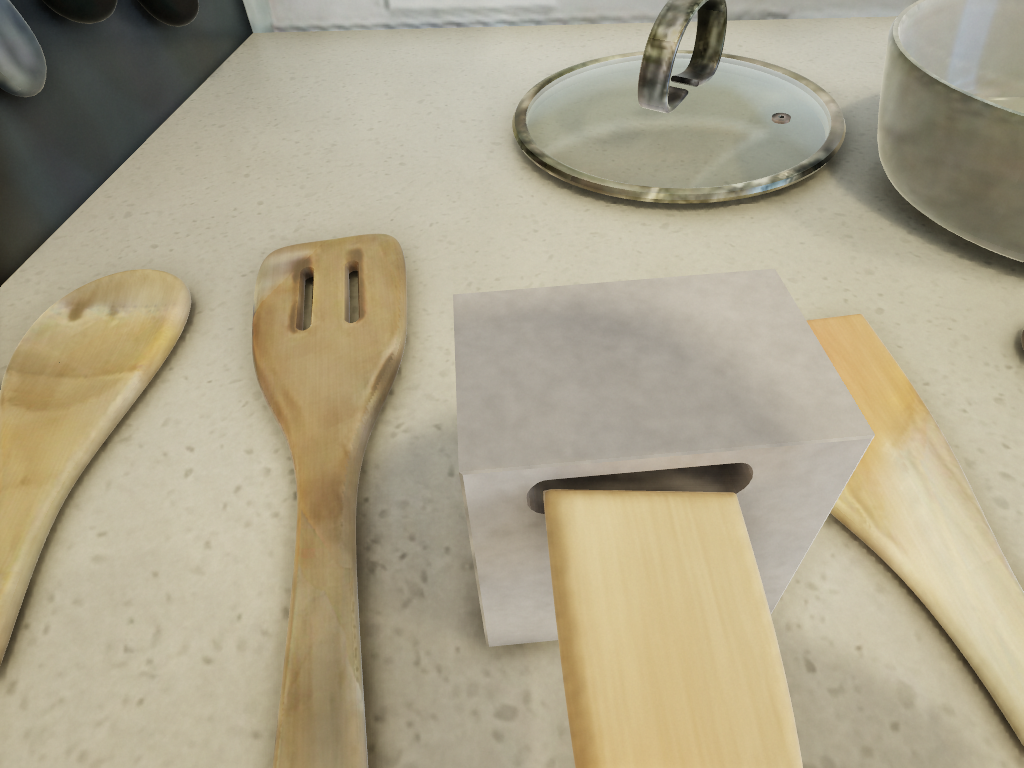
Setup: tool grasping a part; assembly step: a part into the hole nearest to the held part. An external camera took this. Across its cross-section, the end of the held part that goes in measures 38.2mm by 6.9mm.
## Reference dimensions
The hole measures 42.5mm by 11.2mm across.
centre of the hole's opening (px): (639, 489)
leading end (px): (641, 492)
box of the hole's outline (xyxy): [526, 463, 752, 513]
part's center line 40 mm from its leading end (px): (694, 734)
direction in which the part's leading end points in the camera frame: [-0.08, -0.81, 0.58]
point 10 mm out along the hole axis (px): (652, 536)
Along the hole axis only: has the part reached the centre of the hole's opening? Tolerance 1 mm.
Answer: yes
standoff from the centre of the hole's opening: 1 mm
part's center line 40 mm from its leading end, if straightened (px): (702, 725)
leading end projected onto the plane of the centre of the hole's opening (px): (640, 489)
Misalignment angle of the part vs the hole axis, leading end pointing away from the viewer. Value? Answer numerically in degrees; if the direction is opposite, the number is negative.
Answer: -8
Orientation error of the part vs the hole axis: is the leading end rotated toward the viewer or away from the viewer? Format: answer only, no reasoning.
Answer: toward
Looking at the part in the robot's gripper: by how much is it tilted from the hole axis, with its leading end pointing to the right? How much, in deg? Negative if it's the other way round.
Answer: 2
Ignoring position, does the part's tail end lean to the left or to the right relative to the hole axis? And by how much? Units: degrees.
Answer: left, 2°
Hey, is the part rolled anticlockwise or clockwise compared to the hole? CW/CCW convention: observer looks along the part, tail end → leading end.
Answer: clockwise
